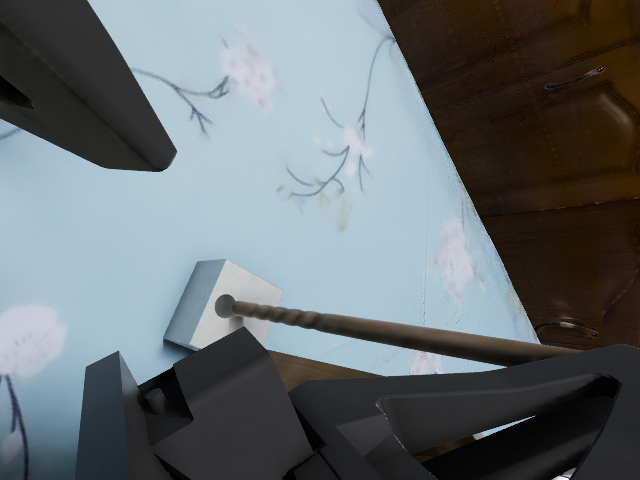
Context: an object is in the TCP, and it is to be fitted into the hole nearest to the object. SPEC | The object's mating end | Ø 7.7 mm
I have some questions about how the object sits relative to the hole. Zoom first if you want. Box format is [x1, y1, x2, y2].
[190, 250, 290, 350]
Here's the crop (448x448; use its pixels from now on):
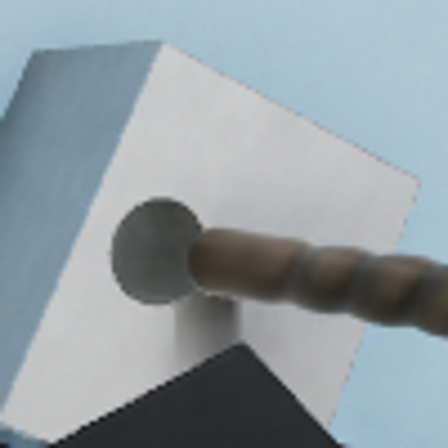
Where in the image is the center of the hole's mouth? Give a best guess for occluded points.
(159, 252)
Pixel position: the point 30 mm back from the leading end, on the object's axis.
(365, 284)
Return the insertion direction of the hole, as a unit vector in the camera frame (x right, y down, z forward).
[-0.63, 0.08, 0.77]
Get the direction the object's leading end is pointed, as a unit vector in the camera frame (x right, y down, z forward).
[-0.66, 0.03, 0.75]
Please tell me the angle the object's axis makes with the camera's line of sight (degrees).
32 deg
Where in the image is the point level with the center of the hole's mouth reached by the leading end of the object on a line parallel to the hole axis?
(206, 258)
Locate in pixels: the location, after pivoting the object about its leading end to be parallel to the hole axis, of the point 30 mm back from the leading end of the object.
(355, 271)
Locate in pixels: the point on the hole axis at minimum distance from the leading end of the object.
(165, 252)
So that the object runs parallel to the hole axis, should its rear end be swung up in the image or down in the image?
up
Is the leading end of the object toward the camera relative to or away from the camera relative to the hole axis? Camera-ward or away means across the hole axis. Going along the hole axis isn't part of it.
away
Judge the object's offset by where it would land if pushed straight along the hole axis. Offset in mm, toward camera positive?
-6.1 mm
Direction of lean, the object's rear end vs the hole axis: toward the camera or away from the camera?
away
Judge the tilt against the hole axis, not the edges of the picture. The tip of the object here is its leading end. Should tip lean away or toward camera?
away
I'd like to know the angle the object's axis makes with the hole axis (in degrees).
4 deg
